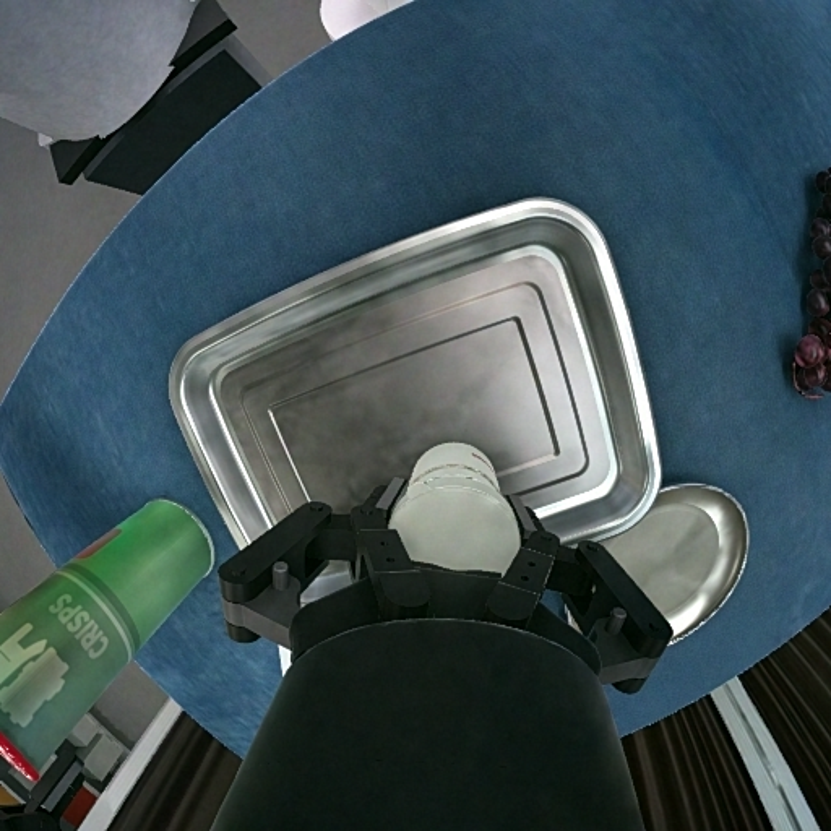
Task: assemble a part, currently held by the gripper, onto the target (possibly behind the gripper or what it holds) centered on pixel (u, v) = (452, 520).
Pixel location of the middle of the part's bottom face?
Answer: [452, 536]
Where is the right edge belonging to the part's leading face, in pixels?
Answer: [517, 536]
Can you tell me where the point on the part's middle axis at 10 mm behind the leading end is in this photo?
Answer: [452, 548]
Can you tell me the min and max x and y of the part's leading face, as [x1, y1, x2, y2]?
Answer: [388, 476, 517, 587]
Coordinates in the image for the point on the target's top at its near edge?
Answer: [453, 474]
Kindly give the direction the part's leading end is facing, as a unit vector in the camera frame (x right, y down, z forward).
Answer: [0.10, -0.23, 0.97]
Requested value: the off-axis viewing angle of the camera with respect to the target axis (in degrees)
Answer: 28 deg
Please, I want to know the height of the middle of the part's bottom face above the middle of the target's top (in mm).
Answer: 16.9 mm
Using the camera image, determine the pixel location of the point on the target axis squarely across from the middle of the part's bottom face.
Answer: [452, 540]
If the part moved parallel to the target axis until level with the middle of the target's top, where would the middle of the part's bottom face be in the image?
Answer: [453, 517]
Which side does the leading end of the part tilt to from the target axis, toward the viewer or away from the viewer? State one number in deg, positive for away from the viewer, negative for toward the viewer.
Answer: 1
